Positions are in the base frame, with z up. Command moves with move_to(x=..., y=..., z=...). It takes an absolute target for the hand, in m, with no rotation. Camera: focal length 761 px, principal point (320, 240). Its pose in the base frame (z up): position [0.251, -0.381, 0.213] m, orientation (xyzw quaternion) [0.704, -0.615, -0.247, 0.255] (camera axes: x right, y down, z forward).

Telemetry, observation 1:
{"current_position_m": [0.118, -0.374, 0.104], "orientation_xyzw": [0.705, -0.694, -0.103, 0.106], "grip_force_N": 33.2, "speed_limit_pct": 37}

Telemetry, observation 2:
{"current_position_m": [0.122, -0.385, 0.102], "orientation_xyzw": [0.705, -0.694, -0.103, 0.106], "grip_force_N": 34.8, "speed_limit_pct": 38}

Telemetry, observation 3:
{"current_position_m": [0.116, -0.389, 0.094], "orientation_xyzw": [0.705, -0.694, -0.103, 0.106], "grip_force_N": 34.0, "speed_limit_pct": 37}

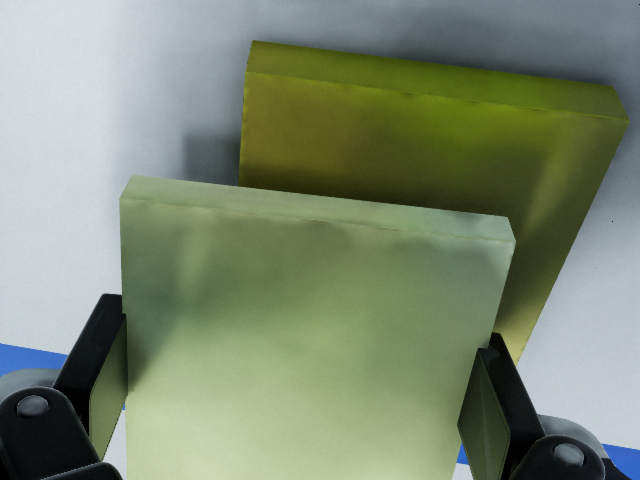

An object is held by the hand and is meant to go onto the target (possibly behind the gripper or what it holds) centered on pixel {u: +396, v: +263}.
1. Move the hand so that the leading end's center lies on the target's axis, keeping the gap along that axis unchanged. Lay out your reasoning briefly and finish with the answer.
Now at [0.116, -0.389, 0.094]
Move by [0.013, -0.020, 0.000]
x: 0.116 + 0.013 = 0.129
y: -0.389 - 0.020 = -0.409
z: 0.094 + 0.000 = 0.094
Answer: move_to(x=0.129, y=-0.409, z=0.094)
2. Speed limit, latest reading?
37%
